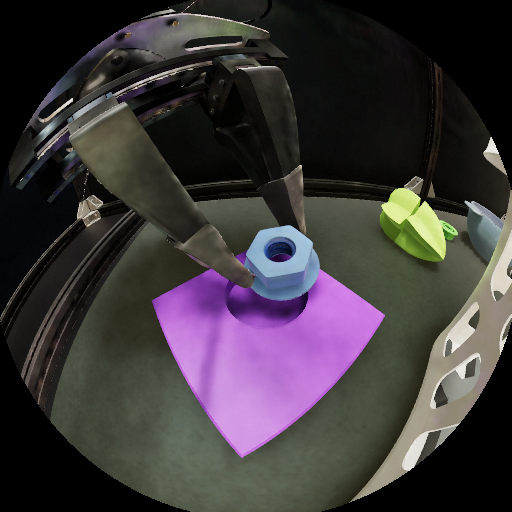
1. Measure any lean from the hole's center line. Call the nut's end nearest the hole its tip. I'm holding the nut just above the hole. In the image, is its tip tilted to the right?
Yes
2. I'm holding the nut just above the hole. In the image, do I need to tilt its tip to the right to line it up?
No
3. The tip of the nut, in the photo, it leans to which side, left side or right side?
right
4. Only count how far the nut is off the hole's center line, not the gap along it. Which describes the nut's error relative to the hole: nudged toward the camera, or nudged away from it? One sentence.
It's nudged away from the camera.
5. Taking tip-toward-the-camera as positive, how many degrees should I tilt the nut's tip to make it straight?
13 degrees
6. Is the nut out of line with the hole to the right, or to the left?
right
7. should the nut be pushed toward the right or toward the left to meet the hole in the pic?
toward the left
